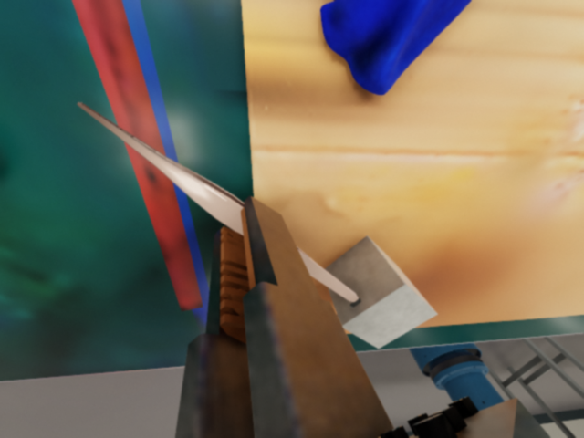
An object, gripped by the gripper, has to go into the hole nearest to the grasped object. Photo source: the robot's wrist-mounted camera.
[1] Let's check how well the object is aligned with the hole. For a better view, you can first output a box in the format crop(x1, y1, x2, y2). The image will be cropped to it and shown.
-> crop(290, 240, 390, 340)
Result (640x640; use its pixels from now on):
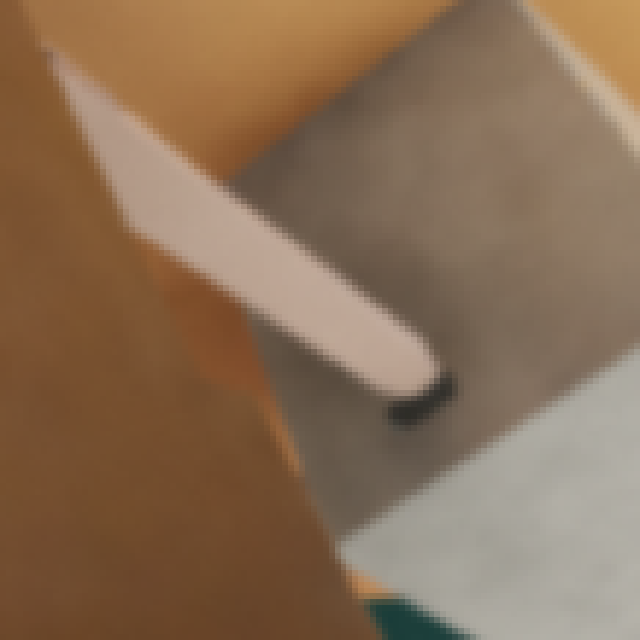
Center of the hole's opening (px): (420, 402)
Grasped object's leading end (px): (420, 379)
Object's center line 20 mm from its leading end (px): (262, 266)
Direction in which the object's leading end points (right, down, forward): [0.73, 0.58, 0.36]
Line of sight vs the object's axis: 42 deg
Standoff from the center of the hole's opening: 1.4 mm
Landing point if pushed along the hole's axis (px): (430, 385)
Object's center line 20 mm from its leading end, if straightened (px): (271, 273)

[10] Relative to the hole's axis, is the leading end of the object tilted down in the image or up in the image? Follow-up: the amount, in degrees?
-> 0 deg

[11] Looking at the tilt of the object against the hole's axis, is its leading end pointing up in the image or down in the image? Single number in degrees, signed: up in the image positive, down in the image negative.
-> 0

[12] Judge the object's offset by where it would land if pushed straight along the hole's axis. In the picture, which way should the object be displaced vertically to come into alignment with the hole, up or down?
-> Down

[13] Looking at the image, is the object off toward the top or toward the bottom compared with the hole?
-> It's off toward the top of the image.

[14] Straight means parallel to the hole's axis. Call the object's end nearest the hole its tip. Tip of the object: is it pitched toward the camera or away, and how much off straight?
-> Toward, 3°

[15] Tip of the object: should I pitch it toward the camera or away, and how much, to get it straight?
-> Away, 3°
